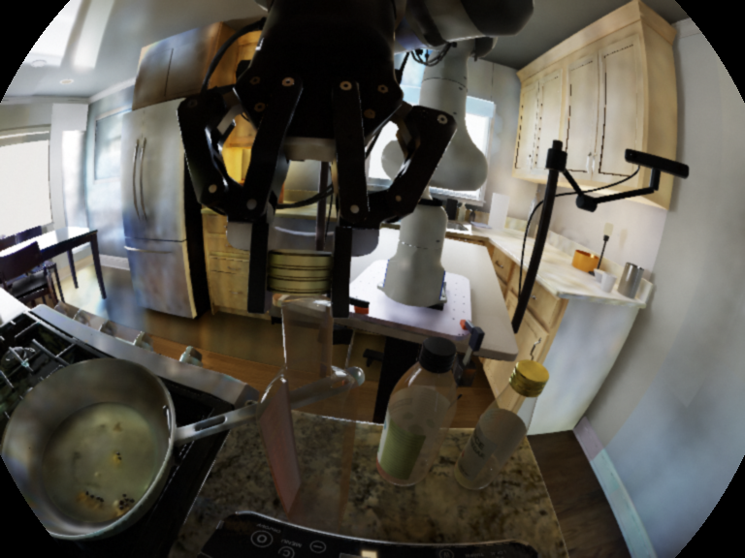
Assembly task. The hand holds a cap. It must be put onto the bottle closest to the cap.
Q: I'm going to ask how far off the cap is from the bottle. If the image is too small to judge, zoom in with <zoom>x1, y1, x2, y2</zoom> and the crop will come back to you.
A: <zoom>220, 230, 340, 350</zoom>
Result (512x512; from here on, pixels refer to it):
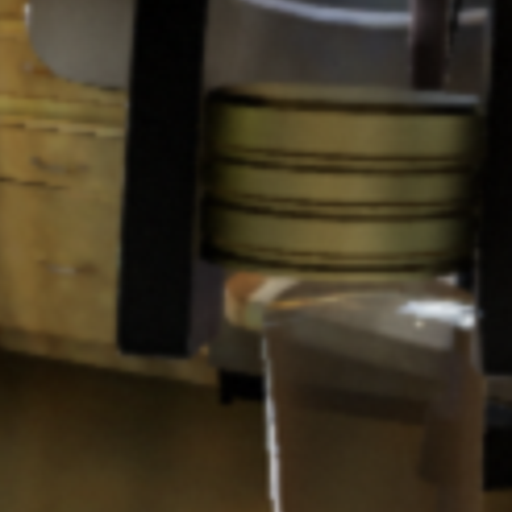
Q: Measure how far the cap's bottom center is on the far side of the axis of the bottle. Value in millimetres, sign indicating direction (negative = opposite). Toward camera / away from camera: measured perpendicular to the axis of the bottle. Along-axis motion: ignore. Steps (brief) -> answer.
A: Bottom at (341, 252), bottle at (375, 317)
Gap along the axis ≈ 9.1 mm
Pushed straight on, it lands at (341, 330)
Its miss has a component of 13.2 px towards the camera
Scale that way ≈ 4.3 px/mm
Offset = 13.2 / 4.3 = 3.1 mm
Answer: -3.1
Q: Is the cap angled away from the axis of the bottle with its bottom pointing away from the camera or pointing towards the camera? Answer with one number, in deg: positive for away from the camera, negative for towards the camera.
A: -14
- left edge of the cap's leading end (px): (193, 247)
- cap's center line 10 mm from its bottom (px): (344, 157)
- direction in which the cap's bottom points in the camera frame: [-0.07, 0.99, 0.14]
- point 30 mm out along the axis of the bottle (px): (381, 51)
